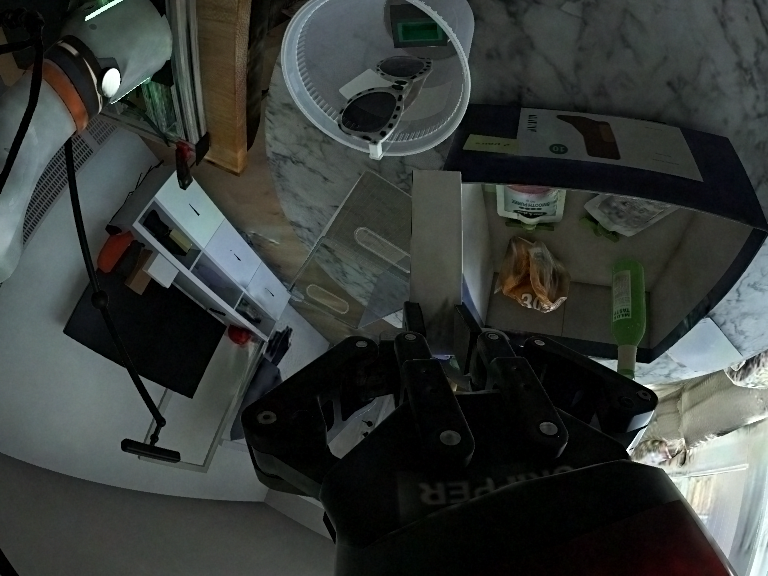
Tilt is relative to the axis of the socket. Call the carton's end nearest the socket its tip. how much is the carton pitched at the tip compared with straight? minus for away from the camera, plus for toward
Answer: +3°

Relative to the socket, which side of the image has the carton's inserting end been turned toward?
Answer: Right

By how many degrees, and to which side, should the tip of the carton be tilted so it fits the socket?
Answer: 3° to the left
